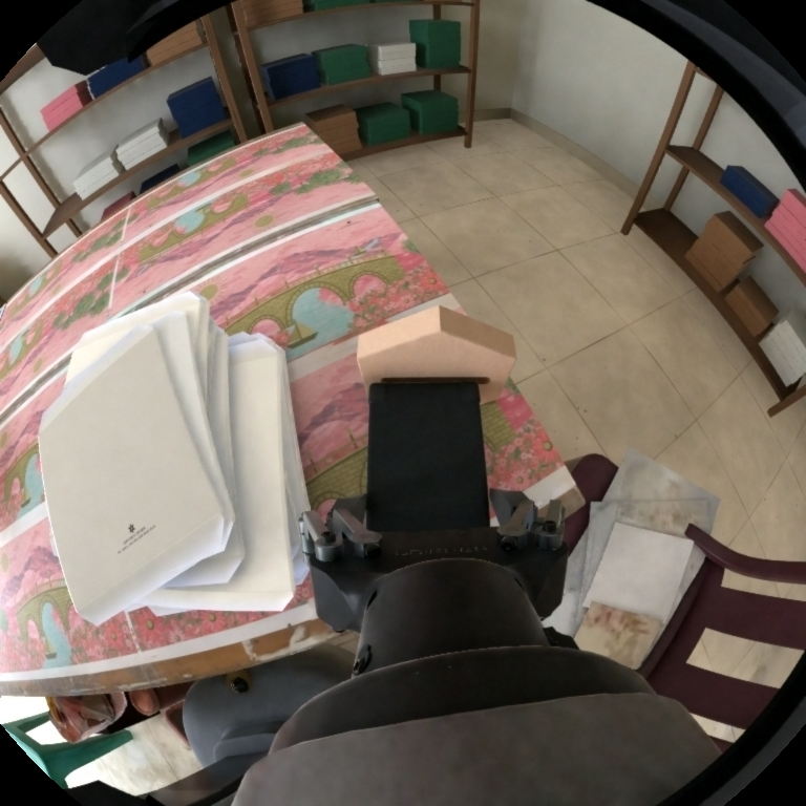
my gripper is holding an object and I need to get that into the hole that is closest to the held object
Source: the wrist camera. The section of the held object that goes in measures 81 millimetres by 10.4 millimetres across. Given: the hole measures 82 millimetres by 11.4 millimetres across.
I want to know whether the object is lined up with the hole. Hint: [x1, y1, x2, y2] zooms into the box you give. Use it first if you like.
[260, 350, 480, 570]
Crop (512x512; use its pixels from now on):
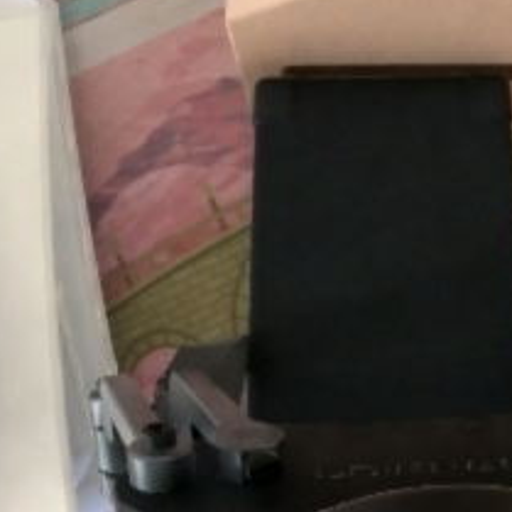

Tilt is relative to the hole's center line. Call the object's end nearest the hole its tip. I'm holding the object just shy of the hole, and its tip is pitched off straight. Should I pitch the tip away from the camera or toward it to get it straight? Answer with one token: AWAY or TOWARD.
TOWARD

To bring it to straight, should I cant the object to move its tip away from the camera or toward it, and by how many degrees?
Tip toward the camera, 2°

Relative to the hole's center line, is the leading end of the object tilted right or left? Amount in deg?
left, 1°

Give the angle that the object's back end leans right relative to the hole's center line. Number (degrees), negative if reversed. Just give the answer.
+1

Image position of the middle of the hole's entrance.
(410, 72)

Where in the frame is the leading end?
(381, 77)

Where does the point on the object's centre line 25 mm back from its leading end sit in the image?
(384, 148)

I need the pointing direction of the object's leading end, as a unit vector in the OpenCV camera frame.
[-0.01, -0.89, 0.45]

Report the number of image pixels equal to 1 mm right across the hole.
3.2

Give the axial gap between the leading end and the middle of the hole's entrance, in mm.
2 mm

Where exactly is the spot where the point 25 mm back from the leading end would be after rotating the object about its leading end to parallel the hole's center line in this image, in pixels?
(382, 149)

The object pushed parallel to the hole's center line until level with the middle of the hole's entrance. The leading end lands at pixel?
(381, 72)

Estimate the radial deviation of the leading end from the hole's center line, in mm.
9 mm
